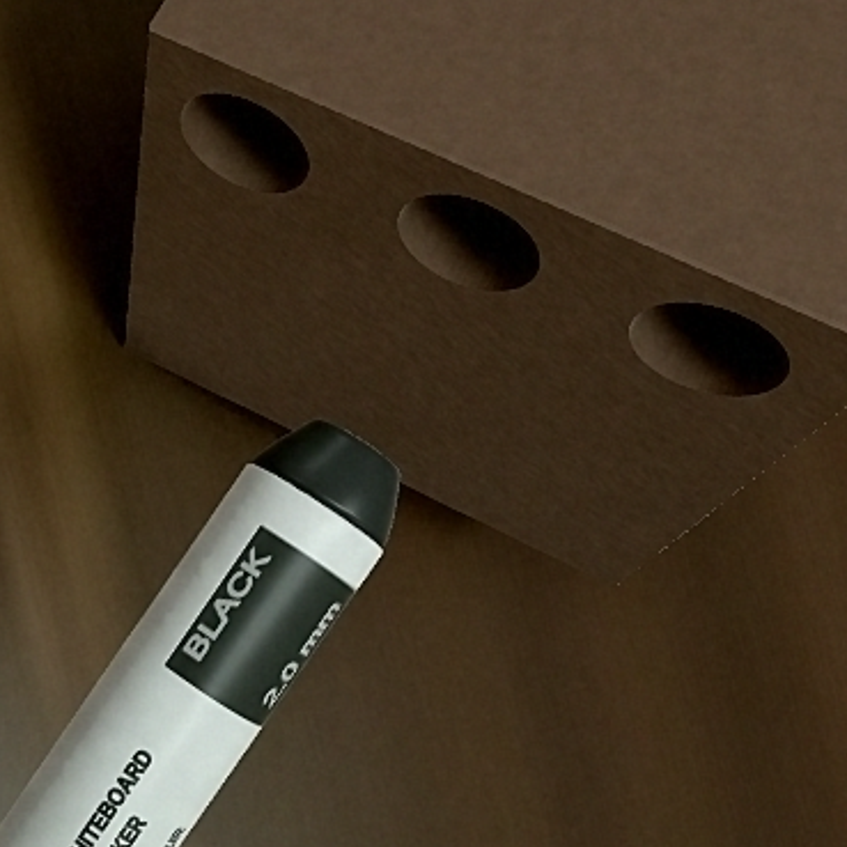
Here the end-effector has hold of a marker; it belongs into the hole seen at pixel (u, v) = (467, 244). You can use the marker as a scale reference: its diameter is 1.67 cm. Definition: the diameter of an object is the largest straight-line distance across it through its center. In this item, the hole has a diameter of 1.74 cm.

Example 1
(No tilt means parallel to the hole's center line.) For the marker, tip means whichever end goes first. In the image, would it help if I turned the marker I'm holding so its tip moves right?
No
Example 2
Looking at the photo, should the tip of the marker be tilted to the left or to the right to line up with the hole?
To the left.
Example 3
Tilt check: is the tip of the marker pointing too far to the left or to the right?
right
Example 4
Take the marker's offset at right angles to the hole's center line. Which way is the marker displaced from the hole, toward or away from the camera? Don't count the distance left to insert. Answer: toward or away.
toward
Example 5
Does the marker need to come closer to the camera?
No.
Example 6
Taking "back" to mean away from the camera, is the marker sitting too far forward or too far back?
too far forward
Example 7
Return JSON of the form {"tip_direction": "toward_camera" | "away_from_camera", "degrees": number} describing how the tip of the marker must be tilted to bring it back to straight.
{"tip_direction": "away_from_camera", "degrees": 18}
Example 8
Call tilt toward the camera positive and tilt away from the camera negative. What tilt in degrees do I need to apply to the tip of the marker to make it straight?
-18°
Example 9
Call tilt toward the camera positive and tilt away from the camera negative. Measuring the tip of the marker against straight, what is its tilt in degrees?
+18°
